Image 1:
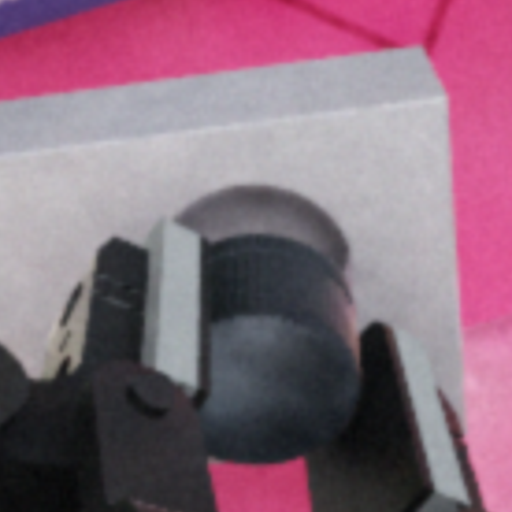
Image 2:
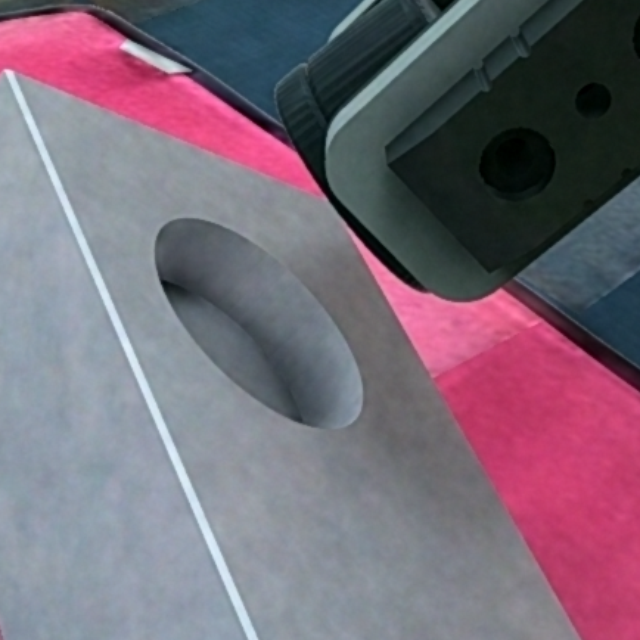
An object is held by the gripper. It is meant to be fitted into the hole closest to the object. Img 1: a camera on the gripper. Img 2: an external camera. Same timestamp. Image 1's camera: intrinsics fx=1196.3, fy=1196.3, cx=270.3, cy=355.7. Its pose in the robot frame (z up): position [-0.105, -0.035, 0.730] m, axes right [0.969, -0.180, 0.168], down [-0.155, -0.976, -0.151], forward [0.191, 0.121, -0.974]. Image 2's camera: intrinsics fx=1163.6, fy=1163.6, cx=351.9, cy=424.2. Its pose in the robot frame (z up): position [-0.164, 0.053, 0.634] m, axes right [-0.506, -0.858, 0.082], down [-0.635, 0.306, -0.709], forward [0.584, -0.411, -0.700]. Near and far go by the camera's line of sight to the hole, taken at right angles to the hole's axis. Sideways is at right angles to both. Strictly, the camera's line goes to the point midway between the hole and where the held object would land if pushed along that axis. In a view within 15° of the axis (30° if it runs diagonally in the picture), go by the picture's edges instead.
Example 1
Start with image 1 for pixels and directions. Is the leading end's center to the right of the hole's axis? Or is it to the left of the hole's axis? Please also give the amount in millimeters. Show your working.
Leading end at [257, 314], hole at [253, 279]
Gap along the axis ≈ 20.2 mm
Pushed straight in, it lands at [256, 257]
Its miss has a component of 3.8 px to the right
Scale that way ≈ 6.28 px/mm
Offset = 3.8 / 6.28 = 0.6 mm
So: Right, 0.6 mm
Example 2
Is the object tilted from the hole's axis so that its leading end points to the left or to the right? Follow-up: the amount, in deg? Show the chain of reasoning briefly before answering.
Leading end at [257, 314]
10 mm back along its center line: [258, 357]
If it were straight, that would be at [258, 346]
The difference has a component of 0.2 px to the left
At about 7.32 px/mm, that's 0.2 / 7.32 = 0.0 mm
Its tail end leans asin(0.0 / 10) = 0° that way
So: 0 deg
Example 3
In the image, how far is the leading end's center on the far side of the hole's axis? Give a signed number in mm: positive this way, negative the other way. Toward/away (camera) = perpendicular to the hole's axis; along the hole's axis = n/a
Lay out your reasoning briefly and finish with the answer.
Image 1: leading end at [257, 314], hole at [253, 279]
Image 2: leading end at [354, 191], hole at [264, 320]
Let g be the gap along the axis, d the offset away from image 1's camera, and s the offset to the right in image 1
s ≈ 0.6 mm
In image 1 it looks 4.9 mm out along the axis: 0.42 g + 0.91 d = 4.9
In image 2 it looks 17.1 mm out along the axis: 0.9 g + 0.32 d + 0.3 s = 17.1
Solving: g = 20.2 mm, d = -3.9 mm
So: -3.9
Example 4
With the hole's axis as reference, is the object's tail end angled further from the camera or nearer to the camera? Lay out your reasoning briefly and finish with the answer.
Leading end at [257, 314]
10 mm back along its center line: [258, 357]
If it were straight, that would be at [258, 346]
The difference has a component of 11.7 px further from the camera
At about 6.43 px/mm, that's 11.7 / 6.43 = 1.8 mm
Its tail end leans asin(1.8 / 10) = 10° that way, so its leading end points nearer to the camera
So: Further
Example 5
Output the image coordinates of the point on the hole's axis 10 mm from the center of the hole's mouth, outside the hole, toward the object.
[253, 307]
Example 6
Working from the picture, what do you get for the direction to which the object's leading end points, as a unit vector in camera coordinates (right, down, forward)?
[-0.01, -0.63, 0.78]
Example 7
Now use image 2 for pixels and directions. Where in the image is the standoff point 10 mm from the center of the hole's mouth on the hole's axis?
[319, 266]
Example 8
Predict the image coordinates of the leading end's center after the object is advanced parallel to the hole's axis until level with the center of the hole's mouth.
[239, 307]
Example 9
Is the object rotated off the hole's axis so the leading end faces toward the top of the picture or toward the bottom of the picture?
Up
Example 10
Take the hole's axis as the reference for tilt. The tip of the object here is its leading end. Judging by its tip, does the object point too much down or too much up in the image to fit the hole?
up
